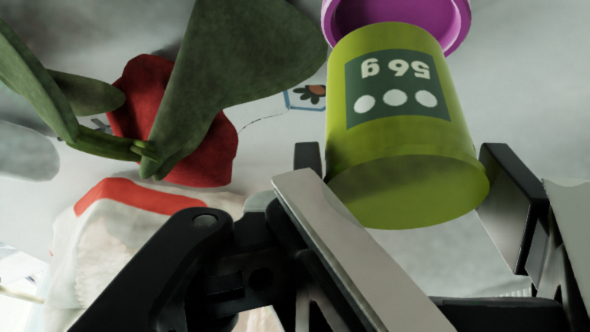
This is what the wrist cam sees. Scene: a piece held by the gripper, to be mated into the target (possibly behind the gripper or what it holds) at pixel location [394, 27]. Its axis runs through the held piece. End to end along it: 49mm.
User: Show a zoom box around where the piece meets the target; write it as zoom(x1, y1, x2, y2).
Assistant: zoom(240, 0, 570, 330)
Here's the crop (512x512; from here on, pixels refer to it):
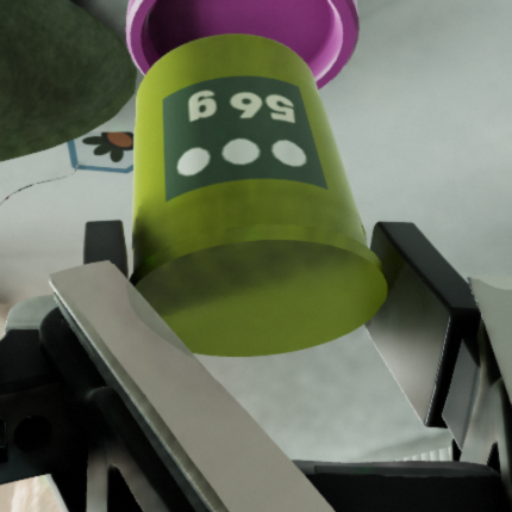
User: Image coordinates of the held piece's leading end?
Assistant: [224, 94]
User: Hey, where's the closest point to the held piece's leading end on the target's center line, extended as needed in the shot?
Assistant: [237, 98]
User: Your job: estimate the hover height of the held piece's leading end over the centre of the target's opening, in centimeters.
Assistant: 1.5
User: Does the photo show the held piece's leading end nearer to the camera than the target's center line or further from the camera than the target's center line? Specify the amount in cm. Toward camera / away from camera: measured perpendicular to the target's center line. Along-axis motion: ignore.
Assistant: 0.1 cm nearer
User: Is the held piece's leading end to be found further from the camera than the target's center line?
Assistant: no
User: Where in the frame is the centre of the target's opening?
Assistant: [239, 42]
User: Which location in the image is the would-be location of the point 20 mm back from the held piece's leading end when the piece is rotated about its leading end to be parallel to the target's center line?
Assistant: [220, 174]
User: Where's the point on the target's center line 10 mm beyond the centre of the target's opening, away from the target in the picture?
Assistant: [238, 78]
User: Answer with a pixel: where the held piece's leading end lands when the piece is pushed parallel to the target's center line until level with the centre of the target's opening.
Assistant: [226, 38]
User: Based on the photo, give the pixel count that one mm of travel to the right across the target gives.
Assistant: 4.6
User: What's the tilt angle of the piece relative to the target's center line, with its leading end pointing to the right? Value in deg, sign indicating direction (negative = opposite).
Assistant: -6
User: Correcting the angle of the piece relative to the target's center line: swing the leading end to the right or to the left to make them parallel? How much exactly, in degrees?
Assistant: 6 degrees right
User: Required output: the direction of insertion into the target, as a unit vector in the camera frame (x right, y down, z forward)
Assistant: [0.11, -0.88, 0.47]
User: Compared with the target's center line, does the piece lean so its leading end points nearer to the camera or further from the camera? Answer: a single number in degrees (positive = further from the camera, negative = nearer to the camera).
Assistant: +1
